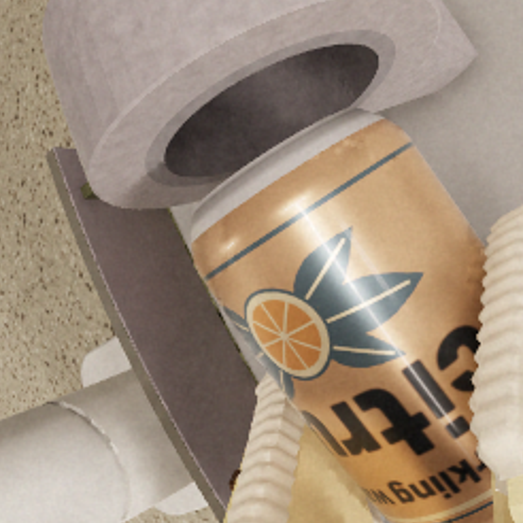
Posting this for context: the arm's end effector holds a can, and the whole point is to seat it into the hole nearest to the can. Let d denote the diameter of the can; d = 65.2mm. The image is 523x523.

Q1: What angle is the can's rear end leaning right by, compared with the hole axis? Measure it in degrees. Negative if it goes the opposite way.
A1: 5
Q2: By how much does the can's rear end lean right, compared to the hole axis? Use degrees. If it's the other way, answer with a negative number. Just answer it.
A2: 5
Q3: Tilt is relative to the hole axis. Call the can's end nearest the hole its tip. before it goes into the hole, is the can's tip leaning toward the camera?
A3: yes
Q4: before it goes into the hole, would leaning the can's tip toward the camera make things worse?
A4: yes
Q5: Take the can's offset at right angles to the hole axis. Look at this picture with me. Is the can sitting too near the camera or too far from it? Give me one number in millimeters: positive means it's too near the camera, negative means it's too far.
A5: +4.5 mm
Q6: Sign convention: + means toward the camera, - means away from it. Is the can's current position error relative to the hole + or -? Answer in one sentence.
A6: The error is +.
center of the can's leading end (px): (275, 161)
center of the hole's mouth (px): (275, 116)
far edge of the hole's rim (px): (289, 147)
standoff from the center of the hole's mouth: 12.6 mm
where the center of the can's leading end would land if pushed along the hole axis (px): (254, 121)
